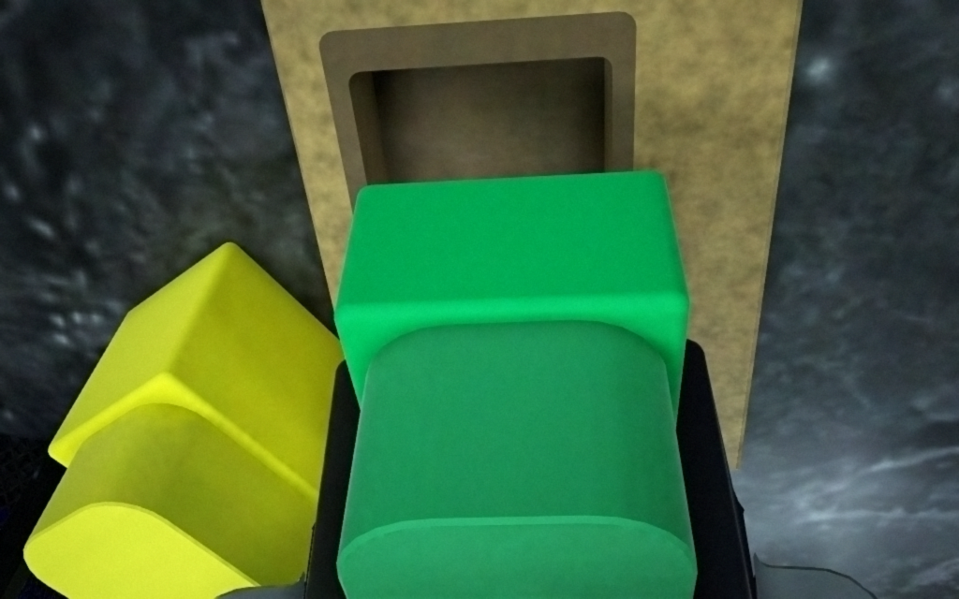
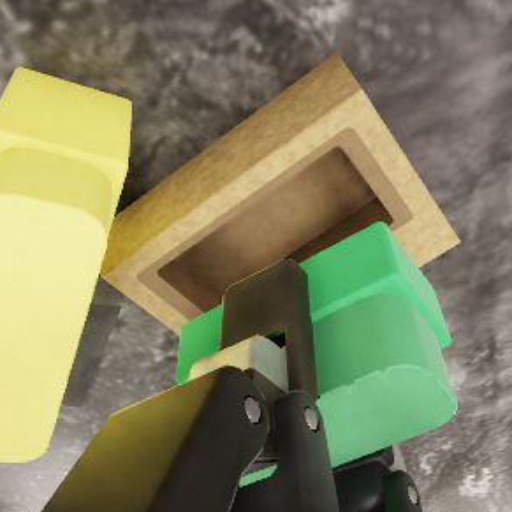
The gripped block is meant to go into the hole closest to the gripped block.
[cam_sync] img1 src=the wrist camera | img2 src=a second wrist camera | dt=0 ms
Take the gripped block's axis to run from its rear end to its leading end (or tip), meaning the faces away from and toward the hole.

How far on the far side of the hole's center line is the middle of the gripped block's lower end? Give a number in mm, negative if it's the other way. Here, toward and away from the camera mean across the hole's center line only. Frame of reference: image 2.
+3
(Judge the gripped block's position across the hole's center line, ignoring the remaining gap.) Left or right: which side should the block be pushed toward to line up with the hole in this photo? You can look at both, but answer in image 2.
left
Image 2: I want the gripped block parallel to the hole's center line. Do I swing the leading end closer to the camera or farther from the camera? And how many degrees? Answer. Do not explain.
3° farther
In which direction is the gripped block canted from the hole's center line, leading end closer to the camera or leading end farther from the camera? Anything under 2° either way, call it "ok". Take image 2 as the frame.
closer
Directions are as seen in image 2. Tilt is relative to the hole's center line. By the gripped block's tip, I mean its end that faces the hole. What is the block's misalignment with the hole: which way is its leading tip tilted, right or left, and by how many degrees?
Right, 7 degrees
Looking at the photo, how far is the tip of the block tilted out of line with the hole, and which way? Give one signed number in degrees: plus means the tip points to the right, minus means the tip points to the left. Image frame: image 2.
7°
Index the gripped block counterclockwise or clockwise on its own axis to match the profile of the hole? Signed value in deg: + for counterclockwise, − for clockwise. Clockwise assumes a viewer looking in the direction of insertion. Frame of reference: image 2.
0
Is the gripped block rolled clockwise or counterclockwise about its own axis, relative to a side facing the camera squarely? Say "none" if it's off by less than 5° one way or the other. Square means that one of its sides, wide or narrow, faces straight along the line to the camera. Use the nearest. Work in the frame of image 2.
counterclockwise
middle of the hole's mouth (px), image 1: (496, 273)
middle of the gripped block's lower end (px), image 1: (524, 378)
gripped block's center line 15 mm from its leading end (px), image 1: (525, 479)
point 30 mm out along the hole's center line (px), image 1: (489, 414)
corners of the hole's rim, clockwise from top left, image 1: (346, 72), (612, 55), (610, 425), (413, 430)
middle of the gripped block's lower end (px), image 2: (305, 308)
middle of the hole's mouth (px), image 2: (276, 246)
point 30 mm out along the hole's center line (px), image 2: (294, 315)
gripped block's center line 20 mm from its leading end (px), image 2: (313, 369)
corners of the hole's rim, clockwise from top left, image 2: (154, 272), (338, 143), (395, 221), (226, 330)
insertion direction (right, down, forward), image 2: [-0.18, -0.61, 0.77]
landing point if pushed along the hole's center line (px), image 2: (289, 252)
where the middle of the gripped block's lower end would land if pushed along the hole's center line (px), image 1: (525, 263)
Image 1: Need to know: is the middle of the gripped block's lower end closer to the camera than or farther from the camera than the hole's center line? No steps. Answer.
closer
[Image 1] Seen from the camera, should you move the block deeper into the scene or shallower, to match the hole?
Deeper
